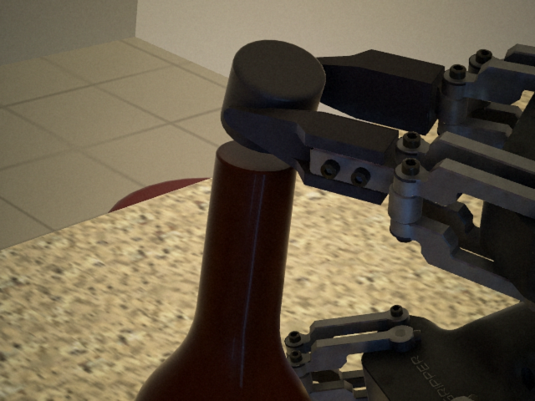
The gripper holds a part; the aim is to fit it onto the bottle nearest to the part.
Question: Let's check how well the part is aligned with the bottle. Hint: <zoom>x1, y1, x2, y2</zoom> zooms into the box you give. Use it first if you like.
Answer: <zoom>170, 30, 360, 220</zoom>
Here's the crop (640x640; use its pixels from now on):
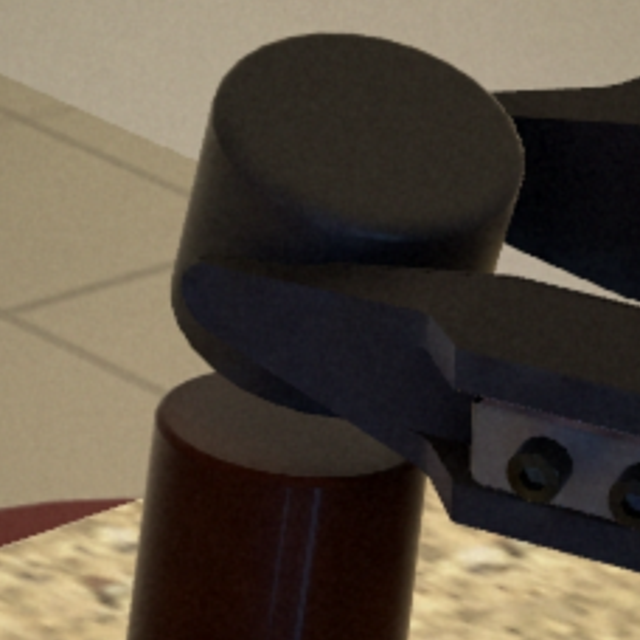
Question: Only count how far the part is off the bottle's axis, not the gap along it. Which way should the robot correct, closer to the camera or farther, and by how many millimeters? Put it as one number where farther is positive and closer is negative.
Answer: -4 mm
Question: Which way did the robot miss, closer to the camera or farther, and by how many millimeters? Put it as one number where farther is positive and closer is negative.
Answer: +4 mm
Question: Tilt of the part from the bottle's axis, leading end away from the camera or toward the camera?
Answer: away
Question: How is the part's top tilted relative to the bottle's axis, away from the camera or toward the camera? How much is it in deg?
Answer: toward, 18°
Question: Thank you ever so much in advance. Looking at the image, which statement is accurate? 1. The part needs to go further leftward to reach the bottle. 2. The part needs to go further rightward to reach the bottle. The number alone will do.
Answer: 1
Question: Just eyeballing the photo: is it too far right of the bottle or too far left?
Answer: It's too far right.
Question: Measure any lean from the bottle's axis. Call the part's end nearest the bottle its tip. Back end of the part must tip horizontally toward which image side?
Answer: Left
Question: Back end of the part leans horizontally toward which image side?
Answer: Right
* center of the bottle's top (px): [293, 420]
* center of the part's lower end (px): [321, 312]
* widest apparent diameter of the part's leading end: 307 px
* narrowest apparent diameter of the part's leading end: 196 px
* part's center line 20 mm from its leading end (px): [362, 158]
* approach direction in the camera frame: [-0.11, 0.89, 0.44]
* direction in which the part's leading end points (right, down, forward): [-0.20, 0.70, 0.68]
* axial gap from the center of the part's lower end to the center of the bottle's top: 10 mm
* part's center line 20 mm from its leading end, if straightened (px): [345, 124]
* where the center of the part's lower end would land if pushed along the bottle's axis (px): [310, 407]
